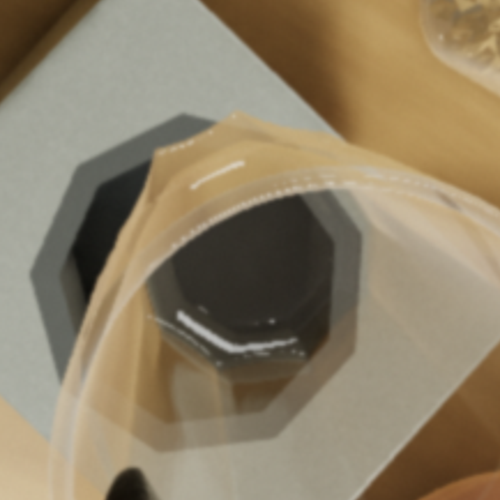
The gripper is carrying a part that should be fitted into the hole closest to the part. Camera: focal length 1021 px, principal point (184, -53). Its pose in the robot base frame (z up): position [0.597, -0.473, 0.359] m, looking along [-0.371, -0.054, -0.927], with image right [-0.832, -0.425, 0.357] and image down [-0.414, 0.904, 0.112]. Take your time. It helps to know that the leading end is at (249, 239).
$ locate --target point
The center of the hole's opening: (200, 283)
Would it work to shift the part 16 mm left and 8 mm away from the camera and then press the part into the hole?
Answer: Yes. It's already straight, so go ahead.

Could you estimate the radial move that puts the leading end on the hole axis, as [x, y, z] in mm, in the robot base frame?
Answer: [6.4, 16.8, -2.4]

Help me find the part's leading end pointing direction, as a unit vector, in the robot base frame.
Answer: [-0.35, 0.00, -0.94]

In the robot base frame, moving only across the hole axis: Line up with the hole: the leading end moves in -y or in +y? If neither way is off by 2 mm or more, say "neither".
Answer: +y
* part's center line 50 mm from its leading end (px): (272, 294)
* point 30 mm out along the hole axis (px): (207, 319)
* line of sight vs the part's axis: 14.8°
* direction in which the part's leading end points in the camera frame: [-0.04, 0.04, 1.00]
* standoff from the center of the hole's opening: 2 mm
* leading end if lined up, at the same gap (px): (200, 285)
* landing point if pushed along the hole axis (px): (248, 237)
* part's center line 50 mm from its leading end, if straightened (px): (273, 294)
